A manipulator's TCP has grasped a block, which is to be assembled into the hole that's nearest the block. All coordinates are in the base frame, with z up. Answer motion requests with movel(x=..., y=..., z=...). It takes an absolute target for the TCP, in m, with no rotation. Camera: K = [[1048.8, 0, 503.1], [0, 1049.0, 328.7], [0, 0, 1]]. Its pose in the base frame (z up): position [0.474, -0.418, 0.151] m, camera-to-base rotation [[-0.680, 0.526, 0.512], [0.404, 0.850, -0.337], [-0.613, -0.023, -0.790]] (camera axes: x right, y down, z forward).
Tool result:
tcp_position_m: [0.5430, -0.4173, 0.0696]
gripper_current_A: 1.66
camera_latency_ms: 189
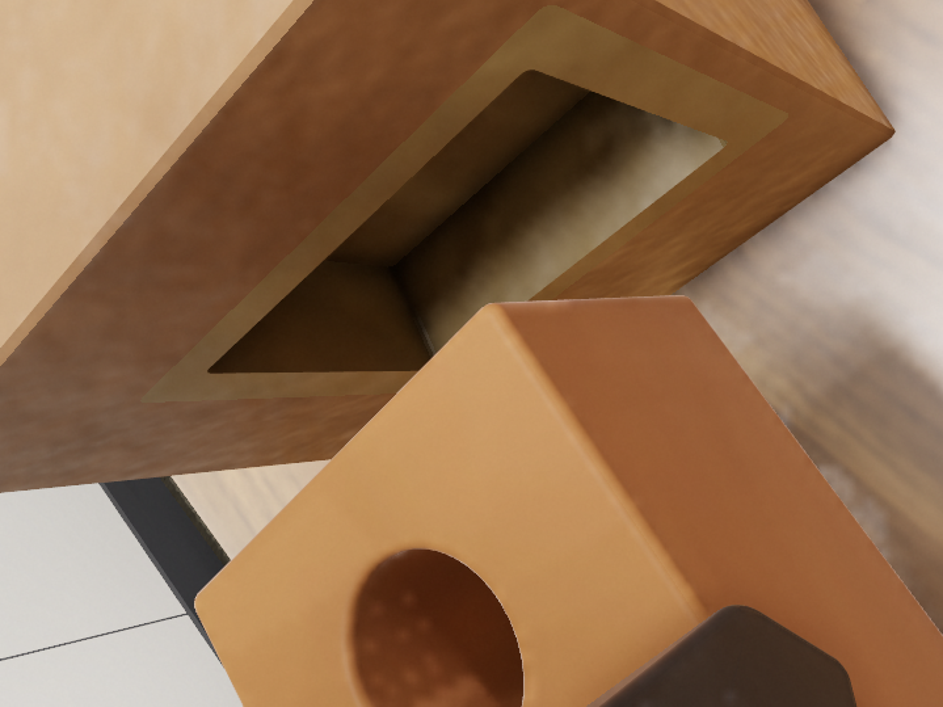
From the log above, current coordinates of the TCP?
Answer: [0.5430, -0.4173, 0.0696]

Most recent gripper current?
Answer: 1.66 A

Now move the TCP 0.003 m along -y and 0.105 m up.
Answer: movel(x=0.5430, y=-0.4203, z=0.1746)
